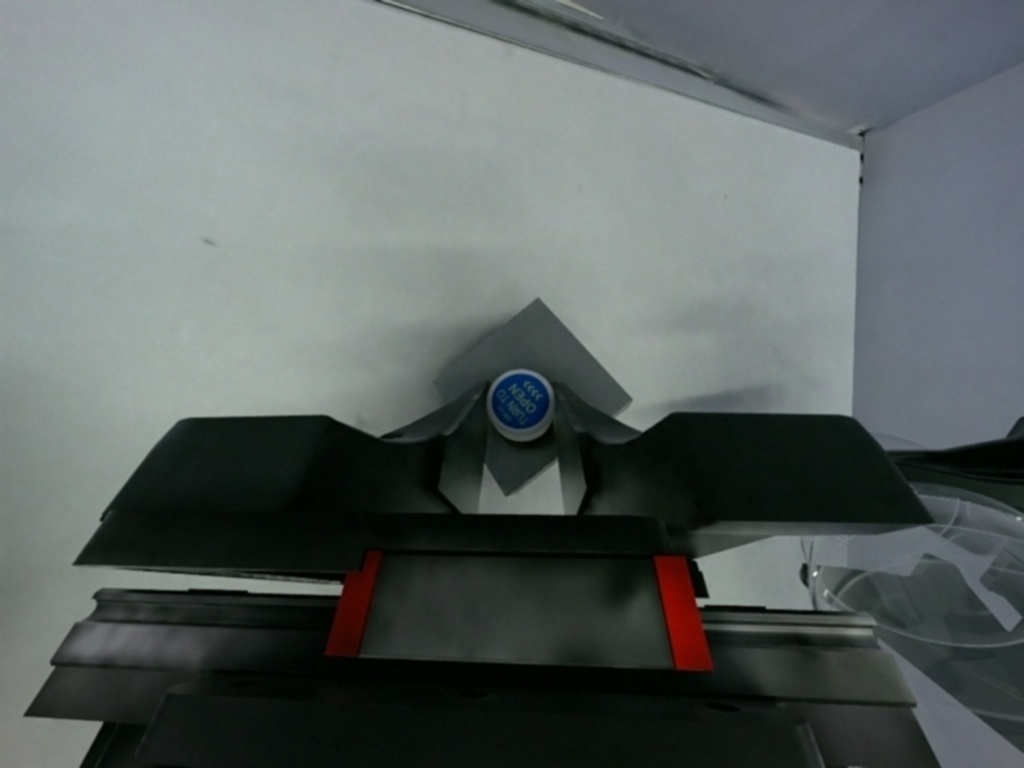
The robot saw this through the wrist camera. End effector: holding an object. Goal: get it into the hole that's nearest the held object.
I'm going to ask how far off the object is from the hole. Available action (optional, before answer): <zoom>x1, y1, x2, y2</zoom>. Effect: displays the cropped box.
<zoom>450, 350, 590, 490</zoom>
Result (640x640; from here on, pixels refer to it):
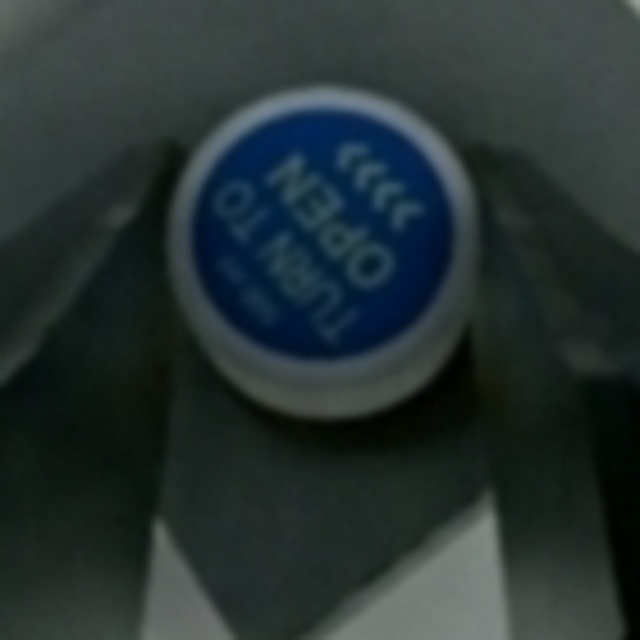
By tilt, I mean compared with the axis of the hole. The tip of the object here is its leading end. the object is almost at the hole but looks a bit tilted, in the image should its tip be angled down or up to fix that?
its tip should be angled up.
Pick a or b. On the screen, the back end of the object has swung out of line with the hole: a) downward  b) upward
b
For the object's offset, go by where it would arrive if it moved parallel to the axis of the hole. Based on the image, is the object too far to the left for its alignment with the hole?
No
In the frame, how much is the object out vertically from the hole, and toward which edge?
2.3 mm, toward the bottom edge
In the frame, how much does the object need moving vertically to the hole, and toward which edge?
2.3 mm, toward the top edge
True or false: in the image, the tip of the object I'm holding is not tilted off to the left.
False
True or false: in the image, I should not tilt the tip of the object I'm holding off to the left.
True
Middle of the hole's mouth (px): [353, 281]
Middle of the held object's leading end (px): [329, 273]
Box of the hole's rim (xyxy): [218, 144, 496, 425]
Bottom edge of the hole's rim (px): [355, 426]
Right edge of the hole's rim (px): [496, 275]
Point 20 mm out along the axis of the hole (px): [313, 249]
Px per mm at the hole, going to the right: 8.4
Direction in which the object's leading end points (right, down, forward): [0.07, 0.33, 0.94]
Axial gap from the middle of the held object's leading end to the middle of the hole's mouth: 18.6 mm
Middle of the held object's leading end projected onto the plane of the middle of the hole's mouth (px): [365, 300]
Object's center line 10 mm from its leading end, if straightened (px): [305, 255]
